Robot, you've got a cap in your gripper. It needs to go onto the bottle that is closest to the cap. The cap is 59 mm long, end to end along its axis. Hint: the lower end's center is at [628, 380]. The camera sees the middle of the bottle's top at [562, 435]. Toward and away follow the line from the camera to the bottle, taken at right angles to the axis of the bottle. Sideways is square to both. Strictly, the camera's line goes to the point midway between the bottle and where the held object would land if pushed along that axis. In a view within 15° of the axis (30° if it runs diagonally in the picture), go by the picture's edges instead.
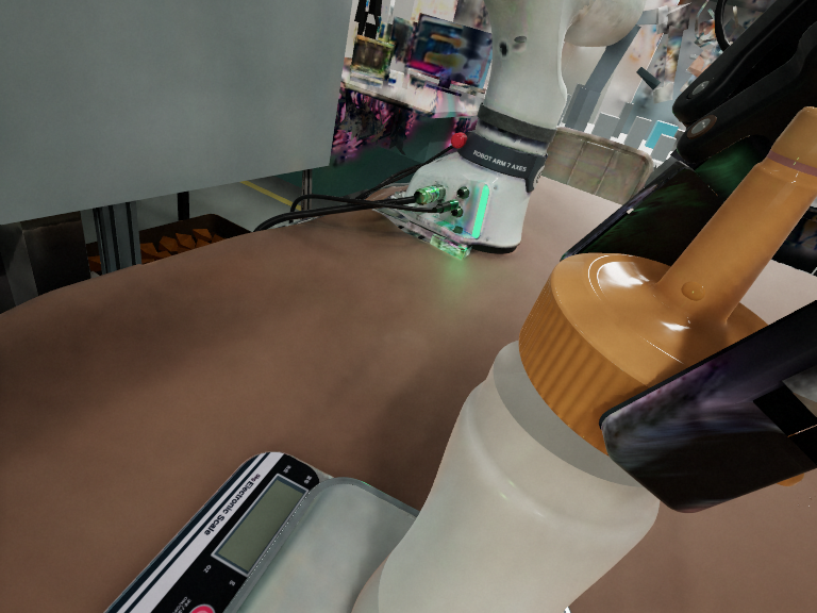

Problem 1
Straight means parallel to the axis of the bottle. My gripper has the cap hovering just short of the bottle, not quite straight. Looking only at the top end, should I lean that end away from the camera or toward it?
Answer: Away from the camera.
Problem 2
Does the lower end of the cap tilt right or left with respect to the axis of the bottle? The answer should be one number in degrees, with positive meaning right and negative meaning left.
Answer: -3
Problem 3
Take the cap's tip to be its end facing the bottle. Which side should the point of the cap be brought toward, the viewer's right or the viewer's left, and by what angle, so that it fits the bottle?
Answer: The viewer's right, 3°
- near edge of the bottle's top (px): [521, 494]
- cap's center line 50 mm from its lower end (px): [791, 172]
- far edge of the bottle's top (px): [592, 393]
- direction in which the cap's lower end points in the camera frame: [-0.23, 0.78, 0.59]
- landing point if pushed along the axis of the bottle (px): [585, 444]
